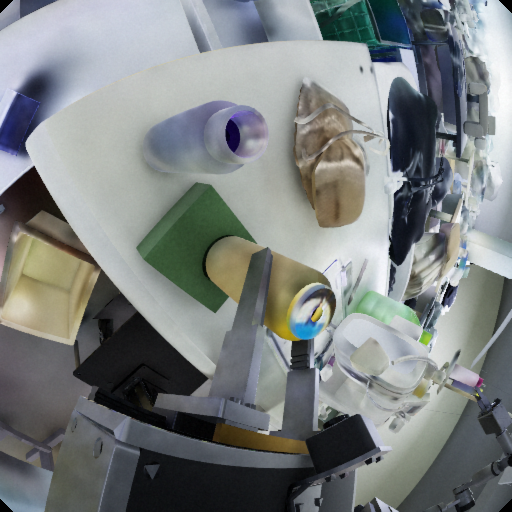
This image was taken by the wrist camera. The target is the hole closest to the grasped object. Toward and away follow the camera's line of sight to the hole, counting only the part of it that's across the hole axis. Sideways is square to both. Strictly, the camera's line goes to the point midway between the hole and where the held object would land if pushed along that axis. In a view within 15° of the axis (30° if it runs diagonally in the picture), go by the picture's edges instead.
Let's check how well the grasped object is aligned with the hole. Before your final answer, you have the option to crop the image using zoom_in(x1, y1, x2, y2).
zoom_in(170, 150, 360, 340)
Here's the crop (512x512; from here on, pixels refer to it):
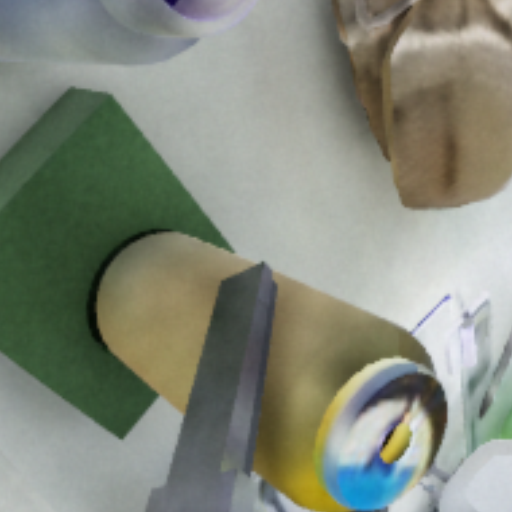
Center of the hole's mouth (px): [150, 297]
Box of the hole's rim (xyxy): [87, 228, 207, 361]
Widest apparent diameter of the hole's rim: 141 px
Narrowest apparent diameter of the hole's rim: 111 px
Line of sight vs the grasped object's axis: 29 deg
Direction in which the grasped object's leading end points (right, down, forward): [-0.51, -0.24, 0.83]
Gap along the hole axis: 4.9 mm
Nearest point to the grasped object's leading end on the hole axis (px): [157, 302]
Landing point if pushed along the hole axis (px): [151, 295]
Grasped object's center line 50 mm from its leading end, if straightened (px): [251, 358]

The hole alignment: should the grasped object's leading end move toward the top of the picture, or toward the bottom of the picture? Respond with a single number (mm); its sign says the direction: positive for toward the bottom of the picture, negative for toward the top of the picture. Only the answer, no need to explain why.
0.9

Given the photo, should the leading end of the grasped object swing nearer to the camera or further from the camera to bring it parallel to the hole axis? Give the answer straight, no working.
Nearer

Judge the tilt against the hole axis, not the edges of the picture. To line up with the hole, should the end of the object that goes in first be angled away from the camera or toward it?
toward
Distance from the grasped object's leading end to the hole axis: 0.9 mm
